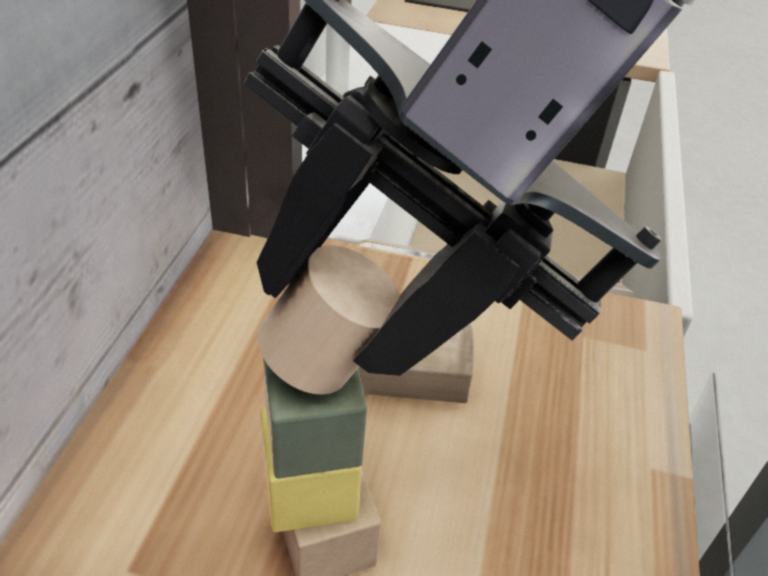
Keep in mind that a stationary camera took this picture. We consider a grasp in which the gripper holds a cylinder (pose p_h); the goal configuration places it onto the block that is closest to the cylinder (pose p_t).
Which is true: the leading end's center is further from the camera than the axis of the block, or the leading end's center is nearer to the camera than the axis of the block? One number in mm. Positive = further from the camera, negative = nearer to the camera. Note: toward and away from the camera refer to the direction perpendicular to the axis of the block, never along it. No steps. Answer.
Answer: +1.5
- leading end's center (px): [304, 352]
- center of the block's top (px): [313, 375]
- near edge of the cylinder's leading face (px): [303, 392]
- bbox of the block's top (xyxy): [262, 335, 368, 420]
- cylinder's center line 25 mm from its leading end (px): [349, 293]
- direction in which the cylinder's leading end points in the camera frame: [-0.53, 0.65, 0.54]
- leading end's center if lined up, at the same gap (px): [313, 356]
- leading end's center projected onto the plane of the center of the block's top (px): [304, 371]
